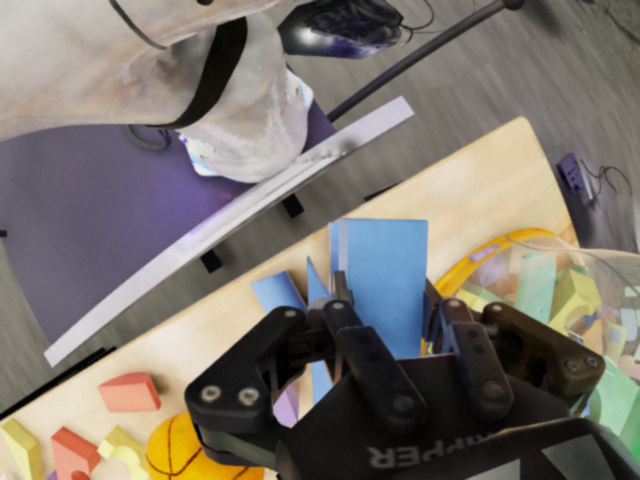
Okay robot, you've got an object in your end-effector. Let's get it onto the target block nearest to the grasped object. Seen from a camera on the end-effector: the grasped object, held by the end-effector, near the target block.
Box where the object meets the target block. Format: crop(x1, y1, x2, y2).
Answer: crop(240, 160, 420, 340)
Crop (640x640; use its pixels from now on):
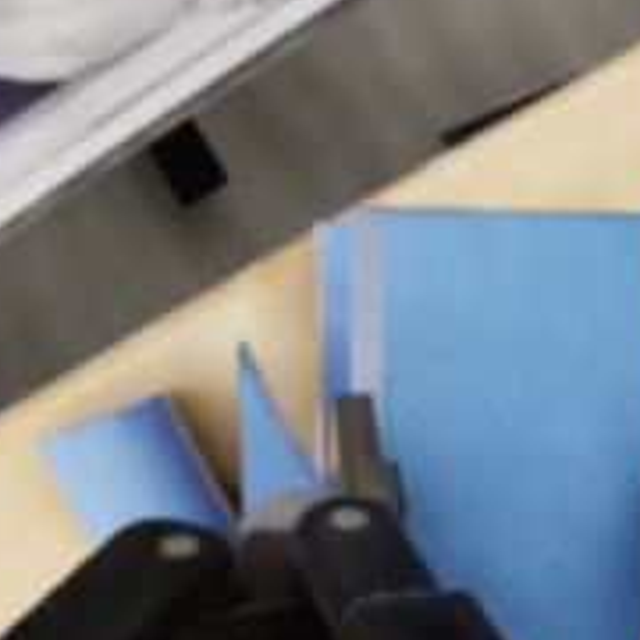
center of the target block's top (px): [395, 369]
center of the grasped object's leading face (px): [445, 403]
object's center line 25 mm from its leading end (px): [466, 429]
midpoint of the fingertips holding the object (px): [486, 450]
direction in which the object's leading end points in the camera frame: [0.00, -0.07, 1.00]
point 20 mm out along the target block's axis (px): [406, 380]
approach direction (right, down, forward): [-0.03, -0.06, 1.00]
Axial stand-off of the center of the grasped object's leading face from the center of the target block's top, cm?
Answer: Hard to tell from nearly end-on: probably 4.60 to 7.60 cm. A look from the side would settle it.
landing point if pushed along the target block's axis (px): [397, 357]
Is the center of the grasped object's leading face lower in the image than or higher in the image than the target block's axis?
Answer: higher
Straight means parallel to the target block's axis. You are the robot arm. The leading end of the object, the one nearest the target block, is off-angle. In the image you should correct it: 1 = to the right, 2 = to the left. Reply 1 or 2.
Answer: 2
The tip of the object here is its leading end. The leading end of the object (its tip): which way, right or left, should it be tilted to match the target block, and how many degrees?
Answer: Left, 2°
